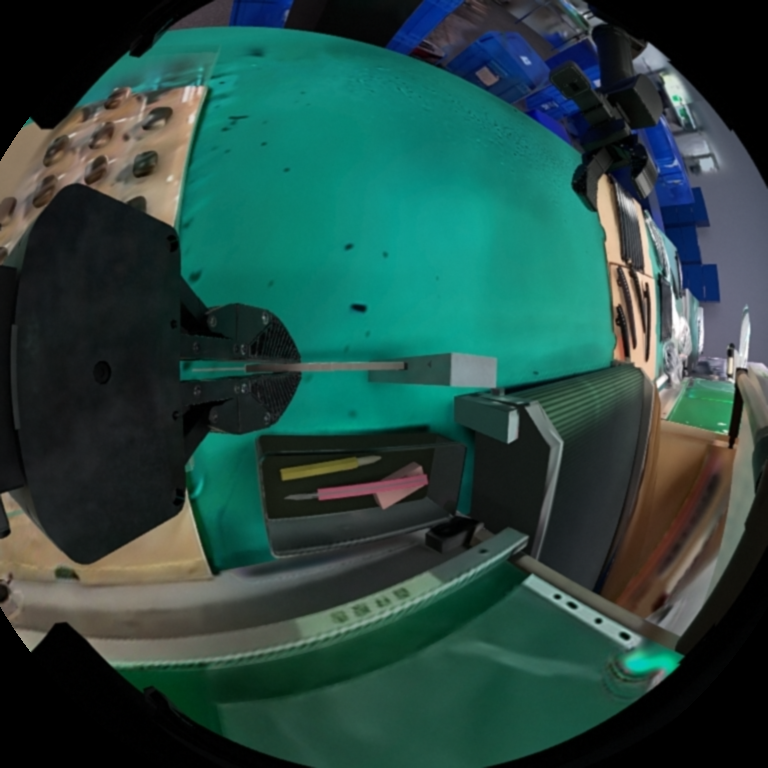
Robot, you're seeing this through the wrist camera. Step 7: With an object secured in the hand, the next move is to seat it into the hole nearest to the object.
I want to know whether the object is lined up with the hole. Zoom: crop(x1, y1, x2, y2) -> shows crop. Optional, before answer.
crop(330, 310, 440, 420)
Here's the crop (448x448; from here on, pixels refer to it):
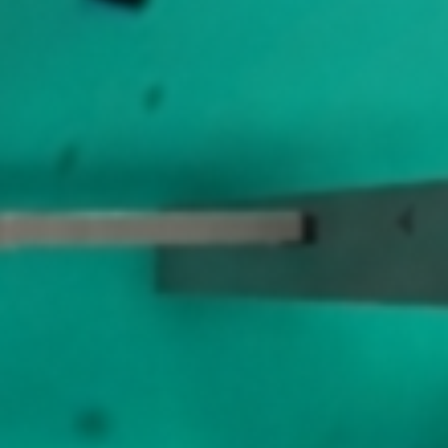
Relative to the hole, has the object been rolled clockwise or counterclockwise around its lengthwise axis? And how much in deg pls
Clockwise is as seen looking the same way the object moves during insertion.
clockwise, 2.7 degrees
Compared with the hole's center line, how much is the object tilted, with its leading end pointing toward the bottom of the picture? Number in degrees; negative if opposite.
-3.8
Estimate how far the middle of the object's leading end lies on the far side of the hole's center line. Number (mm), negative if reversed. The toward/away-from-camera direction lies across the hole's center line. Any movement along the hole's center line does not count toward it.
-3
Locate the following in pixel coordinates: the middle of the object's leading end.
[284, 226]
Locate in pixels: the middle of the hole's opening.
[292, 227]
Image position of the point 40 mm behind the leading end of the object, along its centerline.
[77, 228]
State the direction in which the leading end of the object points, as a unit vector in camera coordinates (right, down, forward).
[0.90, -0.03, 0.44]
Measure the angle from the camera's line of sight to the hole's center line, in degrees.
59.8 degrees
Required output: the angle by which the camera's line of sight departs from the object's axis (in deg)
60.9 degrees
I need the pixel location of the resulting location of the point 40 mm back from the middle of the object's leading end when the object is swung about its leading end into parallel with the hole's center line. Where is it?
[78, 213]
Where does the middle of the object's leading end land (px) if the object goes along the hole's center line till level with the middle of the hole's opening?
[300, 227]
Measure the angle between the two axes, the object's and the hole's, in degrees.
3.8 degrees
